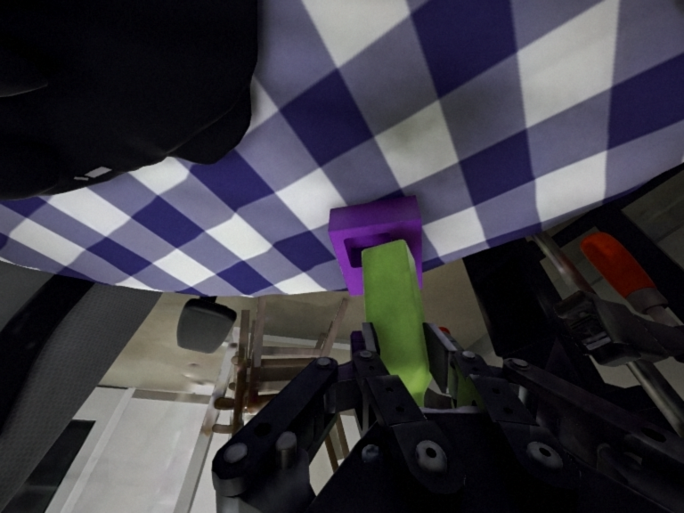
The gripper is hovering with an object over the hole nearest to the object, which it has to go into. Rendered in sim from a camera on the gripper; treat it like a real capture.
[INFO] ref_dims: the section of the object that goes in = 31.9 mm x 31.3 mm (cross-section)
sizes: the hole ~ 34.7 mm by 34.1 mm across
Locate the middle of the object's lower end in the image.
x=388, y=253
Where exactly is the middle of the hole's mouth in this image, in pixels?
x=369, y=251
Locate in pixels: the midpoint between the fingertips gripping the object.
x=396, y=338
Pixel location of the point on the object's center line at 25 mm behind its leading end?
x=392, y=284
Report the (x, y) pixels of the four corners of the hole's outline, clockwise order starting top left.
x=342, y=238, x=390, y=232, x=394, y=263, x=351, y=268
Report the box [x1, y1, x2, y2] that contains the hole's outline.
[342, 232, 394, 268]
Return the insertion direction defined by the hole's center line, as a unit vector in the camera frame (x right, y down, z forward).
[0.03, -0.74, 0.68]
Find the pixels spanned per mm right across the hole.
1.3
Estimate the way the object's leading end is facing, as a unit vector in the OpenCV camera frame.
[-0.02, -0.85, 0.52]
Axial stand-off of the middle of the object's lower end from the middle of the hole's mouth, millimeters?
6.7 mm
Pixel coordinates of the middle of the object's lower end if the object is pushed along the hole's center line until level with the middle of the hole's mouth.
x=387, y=247
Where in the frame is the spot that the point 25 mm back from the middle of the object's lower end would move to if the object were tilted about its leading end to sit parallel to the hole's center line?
x=391, y=280
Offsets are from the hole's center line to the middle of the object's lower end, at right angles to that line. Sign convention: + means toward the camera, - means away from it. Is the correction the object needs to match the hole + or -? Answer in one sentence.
The correction is -.
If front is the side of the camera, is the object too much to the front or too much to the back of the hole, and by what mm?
Too much to the front, 3.2 mm.
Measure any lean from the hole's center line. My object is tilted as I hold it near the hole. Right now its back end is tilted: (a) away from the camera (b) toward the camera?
a
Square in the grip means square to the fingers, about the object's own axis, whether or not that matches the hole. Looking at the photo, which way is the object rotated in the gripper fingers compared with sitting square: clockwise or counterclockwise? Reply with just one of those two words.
counterclockwise
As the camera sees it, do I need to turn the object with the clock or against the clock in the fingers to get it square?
with
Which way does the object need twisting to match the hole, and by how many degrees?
Clockwise, 13°
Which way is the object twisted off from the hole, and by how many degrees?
Counterclockwise, 13°
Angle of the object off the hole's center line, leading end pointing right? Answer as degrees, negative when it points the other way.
-1
